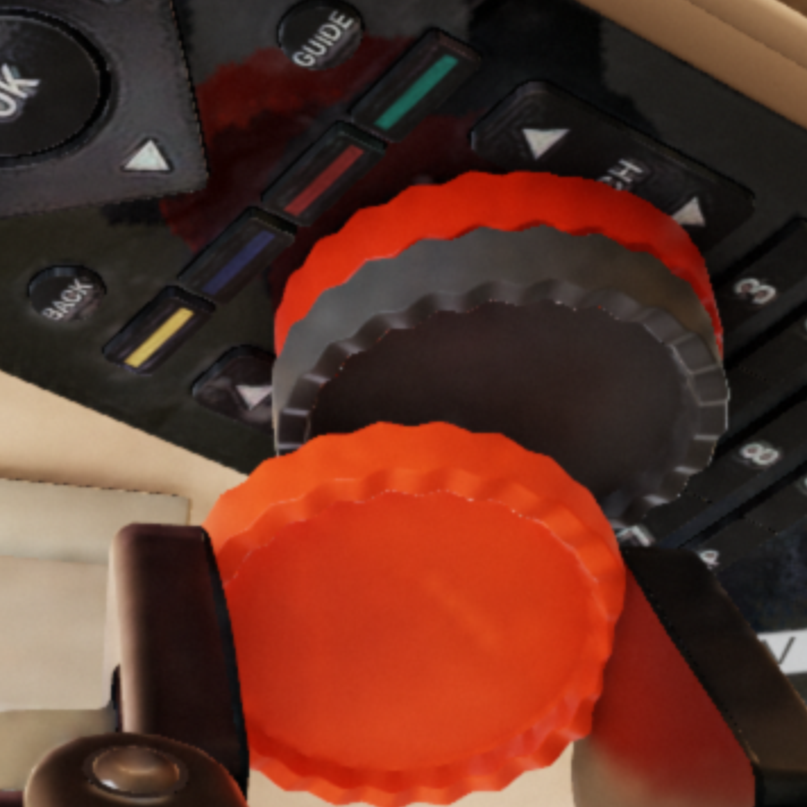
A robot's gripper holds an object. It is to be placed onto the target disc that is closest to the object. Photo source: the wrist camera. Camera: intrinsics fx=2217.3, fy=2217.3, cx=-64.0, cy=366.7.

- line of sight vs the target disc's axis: 52°
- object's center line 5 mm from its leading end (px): [402, 639]
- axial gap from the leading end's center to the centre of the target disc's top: 8.7 mm
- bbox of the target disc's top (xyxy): [276, 287, 731, 566]
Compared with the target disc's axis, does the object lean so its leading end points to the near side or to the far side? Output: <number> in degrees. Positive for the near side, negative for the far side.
-14
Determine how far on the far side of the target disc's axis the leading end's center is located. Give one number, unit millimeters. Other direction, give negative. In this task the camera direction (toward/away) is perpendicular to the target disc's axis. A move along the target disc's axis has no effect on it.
+6.3
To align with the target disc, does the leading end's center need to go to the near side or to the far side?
near side
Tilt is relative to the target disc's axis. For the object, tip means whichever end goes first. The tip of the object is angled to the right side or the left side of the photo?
It is angled to the left side.
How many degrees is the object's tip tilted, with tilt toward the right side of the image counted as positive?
-3°
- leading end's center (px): [394, 594]
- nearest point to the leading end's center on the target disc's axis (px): [514, 530]
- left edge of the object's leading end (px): [176, 625]
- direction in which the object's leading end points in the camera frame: [0.05, -0.58, 0.82]
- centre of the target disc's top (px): [499, 437]
